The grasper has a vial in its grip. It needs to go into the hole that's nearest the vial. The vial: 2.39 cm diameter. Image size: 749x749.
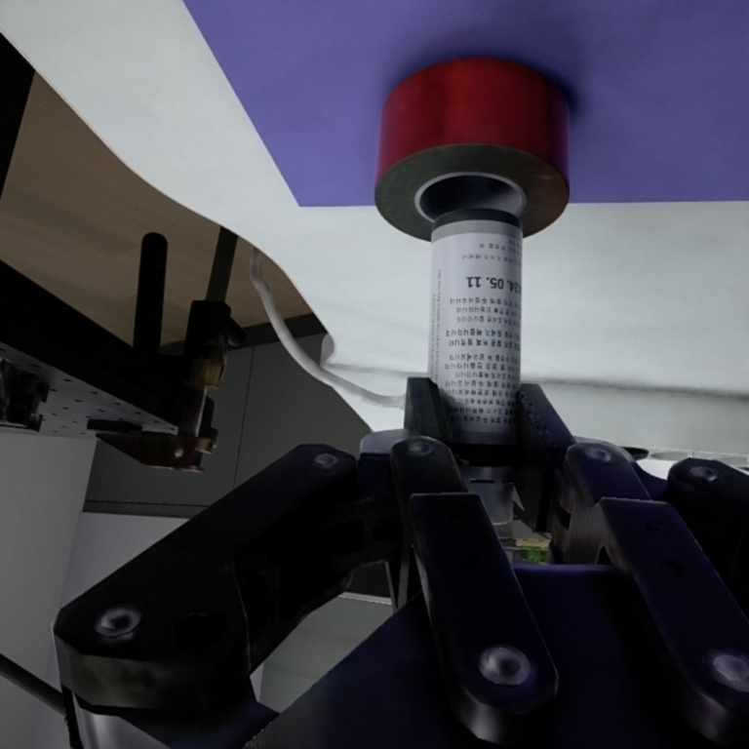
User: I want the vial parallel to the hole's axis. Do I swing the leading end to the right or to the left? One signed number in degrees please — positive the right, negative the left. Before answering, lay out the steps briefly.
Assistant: Leading end at (476, 221)
50 mm back along its center line: (472, 408)
If it were straight, that would be at (467, 404)
The difference has a component of 5.4 px to the right
At about 4.0 px/mm, that's 5.4 / 4.0 = 1.4 mm
Its rear end leans asin(1.4 / 50) = 2° that way, so its leading end points to the left
Answer: 2

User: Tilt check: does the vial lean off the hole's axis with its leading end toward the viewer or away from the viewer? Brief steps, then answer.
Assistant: If it were straight, the vial would be seen about 61° from end-on
It's seen about 70° from end-on
Its rear end leans 70 - 61 = 9° away from the viewer, so its leading end points toward the viewer
Answer: Toward

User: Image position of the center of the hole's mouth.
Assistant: (469, 203)

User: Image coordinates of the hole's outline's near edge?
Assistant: (470, 175)

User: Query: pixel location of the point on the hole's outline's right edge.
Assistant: (520, 204)

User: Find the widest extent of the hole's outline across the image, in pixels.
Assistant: 100

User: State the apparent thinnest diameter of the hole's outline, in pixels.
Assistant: 52

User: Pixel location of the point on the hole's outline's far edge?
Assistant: (468, 227)

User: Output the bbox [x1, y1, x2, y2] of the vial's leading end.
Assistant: [432, 205, 521, 236]

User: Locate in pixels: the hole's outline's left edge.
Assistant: (419, 202)

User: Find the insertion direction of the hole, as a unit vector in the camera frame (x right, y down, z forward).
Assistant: [0.09, -0.96, 0.26]

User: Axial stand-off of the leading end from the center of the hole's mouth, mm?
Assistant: 5.5 mm

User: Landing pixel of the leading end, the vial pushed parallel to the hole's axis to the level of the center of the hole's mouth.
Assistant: (477, 203)
